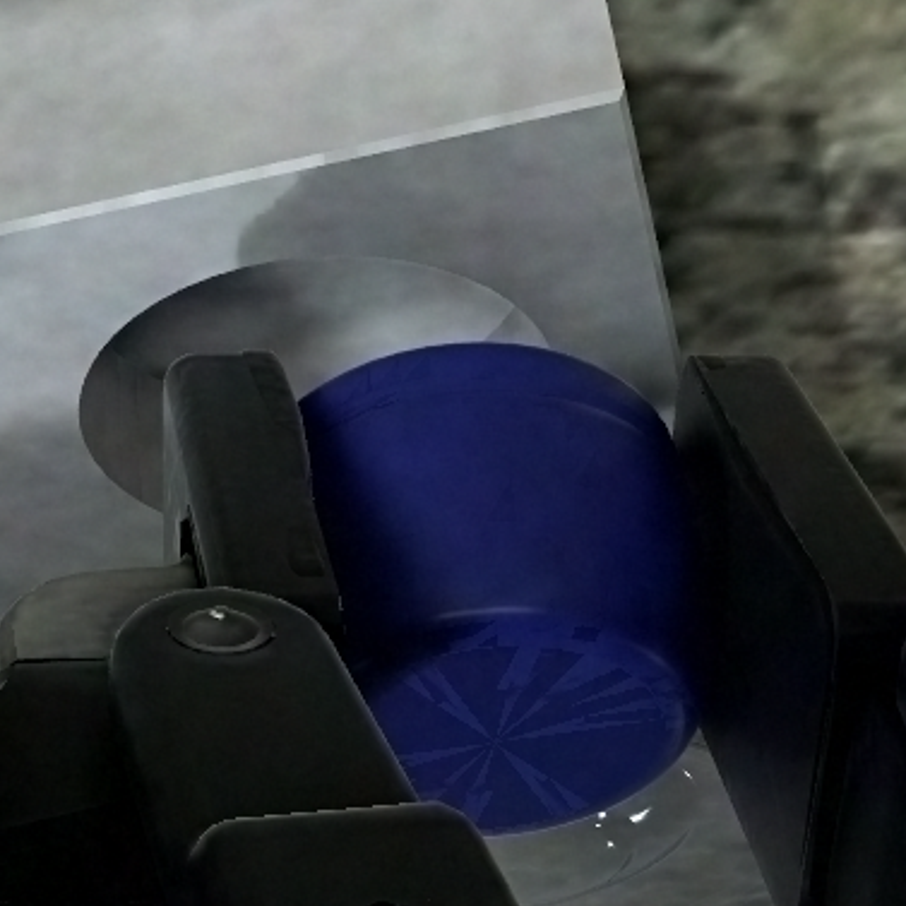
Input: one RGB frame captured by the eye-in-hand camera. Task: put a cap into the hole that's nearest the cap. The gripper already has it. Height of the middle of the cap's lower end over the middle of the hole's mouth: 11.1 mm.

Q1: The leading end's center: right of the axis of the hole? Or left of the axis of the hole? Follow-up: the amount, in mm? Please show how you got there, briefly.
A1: Leading end at [455, 471], hole at [317, 407]
Gap along the axis ≈ 11.1 mm
Pushed straight in, it lands at [438, 347]
Its miss has a component of 127.1 px right
Scale that way ≈ 13.4 px/mm
Offset = 127.1 / 13.4 = 9.5 mm
Answer: 9.5 mm right
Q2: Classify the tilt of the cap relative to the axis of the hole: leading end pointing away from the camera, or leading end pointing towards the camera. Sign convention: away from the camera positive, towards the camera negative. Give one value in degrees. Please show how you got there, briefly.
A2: Leading end at [455, 471]
20 mm back along its center line: [489, 713]
If it were straight, that would be at [490, 723]
The difference has a component of 9.9 px towards the camera
At about 7.36 px/mm, that's 9.9 / 7.36 = 1.3 mm
Its tail end leans asin(1.3 / 20) = 4° that way, so its leading end points away from the camera
Answer: +4
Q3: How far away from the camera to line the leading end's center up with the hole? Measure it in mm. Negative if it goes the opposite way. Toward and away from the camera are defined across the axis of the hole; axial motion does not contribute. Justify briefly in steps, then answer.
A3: Leading end at [455, 471], hole at [317, 407]
Gap along the axis ≈ 11.1 mm
Pushed straight in, it lands at [438, 347]
Its miss has a component of 46.8 px towards the camera
Scale that way ≈ 7.88 px/mm
Offset = 46.8 / 7.88 = 5.9 mm
Answer: +5.9
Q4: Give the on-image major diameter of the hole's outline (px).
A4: 480
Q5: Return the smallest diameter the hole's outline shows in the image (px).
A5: 281
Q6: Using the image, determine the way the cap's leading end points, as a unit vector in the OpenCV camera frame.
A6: [-0.01, -0.72, 0.69]
